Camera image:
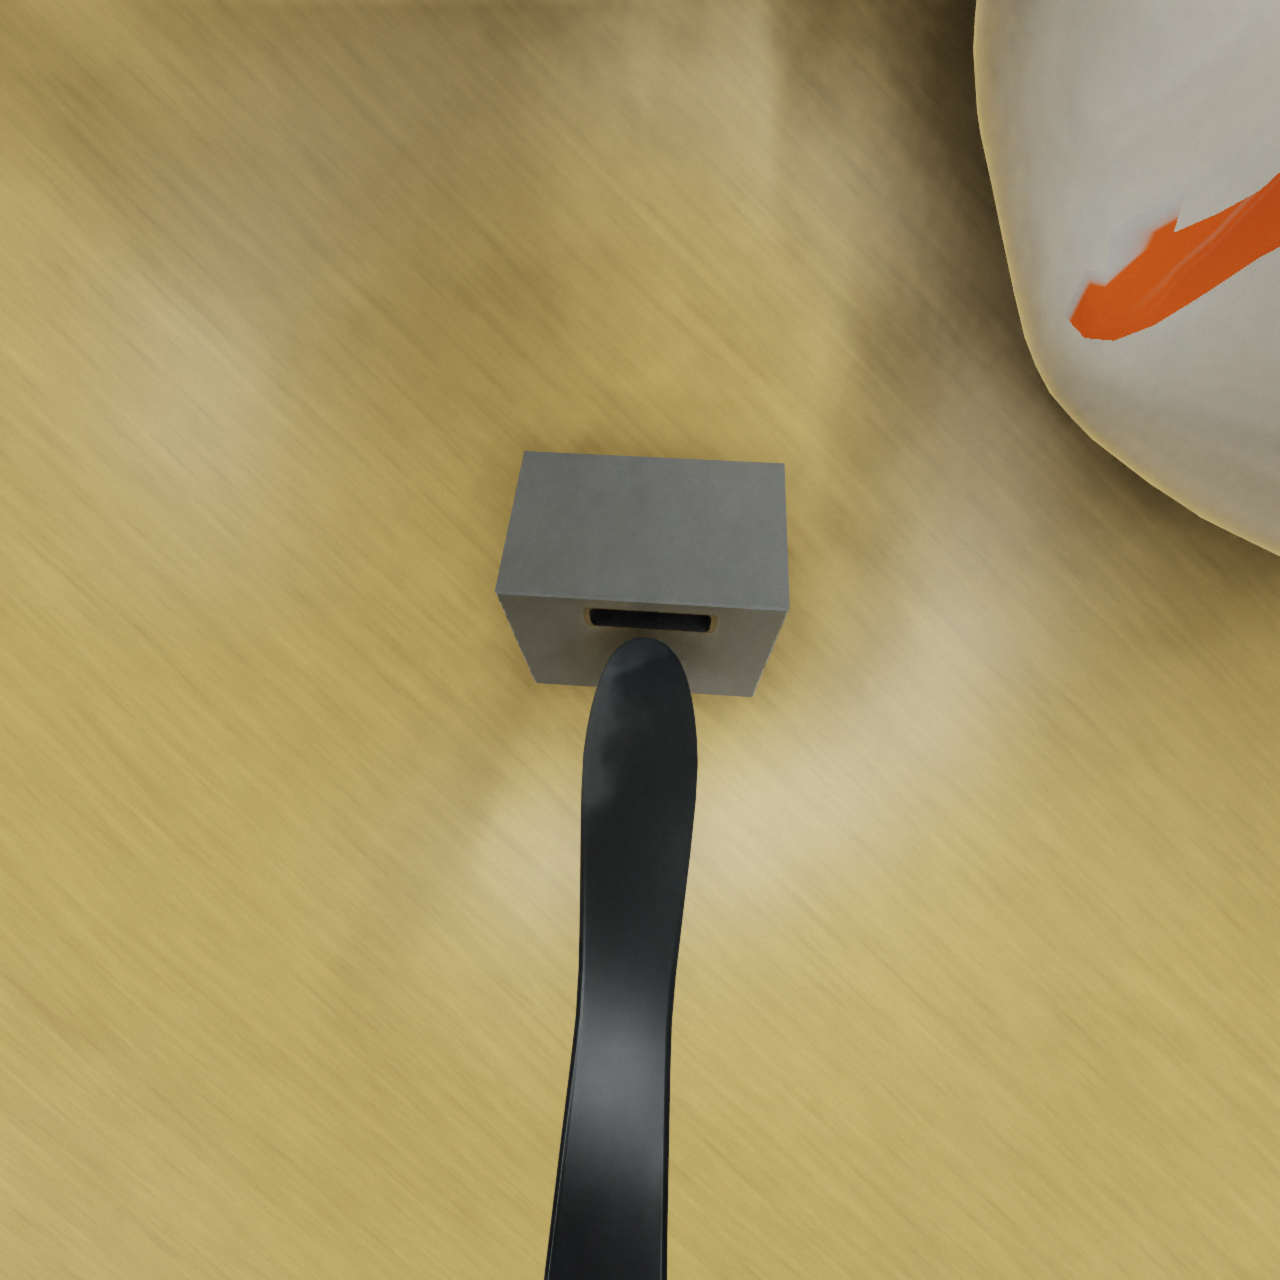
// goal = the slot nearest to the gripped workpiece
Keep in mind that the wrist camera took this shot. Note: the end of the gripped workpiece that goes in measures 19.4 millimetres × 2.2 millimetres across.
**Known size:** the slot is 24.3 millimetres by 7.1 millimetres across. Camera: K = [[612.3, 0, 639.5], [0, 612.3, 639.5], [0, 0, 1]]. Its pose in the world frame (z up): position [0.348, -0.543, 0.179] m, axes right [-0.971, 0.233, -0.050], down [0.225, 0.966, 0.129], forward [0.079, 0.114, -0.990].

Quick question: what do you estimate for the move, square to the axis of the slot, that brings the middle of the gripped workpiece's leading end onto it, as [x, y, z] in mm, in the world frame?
[-0.2, 0.3, -0.4]
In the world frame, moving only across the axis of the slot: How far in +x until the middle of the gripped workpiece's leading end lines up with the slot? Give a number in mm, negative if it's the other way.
0
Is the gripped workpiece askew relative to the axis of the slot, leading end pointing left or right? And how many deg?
left, 1°
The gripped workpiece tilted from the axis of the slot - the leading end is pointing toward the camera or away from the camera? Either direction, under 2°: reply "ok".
away
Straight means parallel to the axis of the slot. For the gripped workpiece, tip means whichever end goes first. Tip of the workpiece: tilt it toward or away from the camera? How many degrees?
Toward, 7°
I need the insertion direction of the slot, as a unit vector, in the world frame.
[-0.24, -0.80, -0.56]
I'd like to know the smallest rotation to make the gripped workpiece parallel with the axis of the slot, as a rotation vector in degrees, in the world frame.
[-6, 3, -1]
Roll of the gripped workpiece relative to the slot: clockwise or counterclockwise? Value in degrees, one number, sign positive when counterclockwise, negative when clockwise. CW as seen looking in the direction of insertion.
-7
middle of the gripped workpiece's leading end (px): (647, 639)
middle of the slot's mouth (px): (650, 620)
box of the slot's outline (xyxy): [588, 608, 712, 632]
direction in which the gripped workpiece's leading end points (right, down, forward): [0.06, -0.84, 0.55]
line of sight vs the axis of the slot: 62°
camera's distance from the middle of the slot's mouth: 12.3 cm
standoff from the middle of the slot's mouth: 4 mm
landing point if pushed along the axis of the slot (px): (648, 619)
